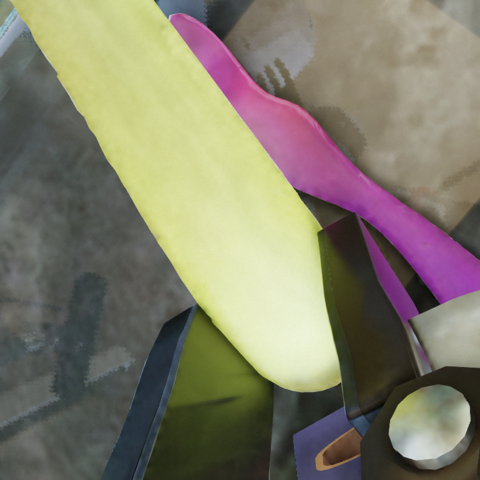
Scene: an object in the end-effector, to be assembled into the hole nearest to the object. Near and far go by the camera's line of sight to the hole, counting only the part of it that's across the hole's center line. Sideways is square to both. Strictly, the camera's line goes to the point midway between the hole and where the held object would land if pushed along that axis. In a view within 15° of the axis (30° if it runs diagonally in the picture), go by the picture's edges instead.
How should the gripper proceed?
Shift the object 3.5 mm to the near side. Then slide it straight in.

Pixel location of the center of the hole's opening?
(380, 427)

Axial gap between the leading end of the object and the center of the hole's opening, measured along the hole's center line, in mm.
10.8 mm

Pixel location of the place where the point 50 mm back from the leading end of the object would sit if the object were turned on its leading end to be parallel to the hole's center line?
(165, 137)
